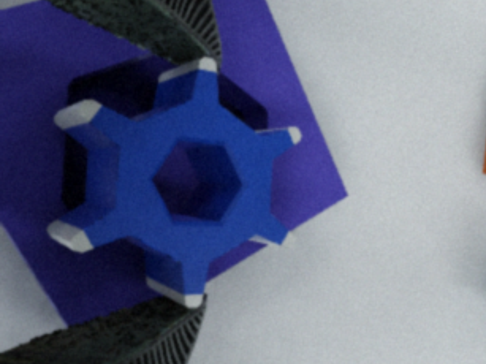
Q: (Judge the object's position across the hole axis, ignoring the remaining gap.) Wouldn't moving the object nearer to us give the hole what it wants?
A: No
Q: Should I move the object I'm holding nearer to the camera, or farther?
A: I should move it farther.
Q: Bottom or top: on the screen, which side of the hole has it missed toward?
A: bottom
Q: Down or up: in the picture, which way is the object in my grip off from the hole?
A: down
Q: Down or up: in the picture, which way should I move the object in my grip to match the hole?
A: up
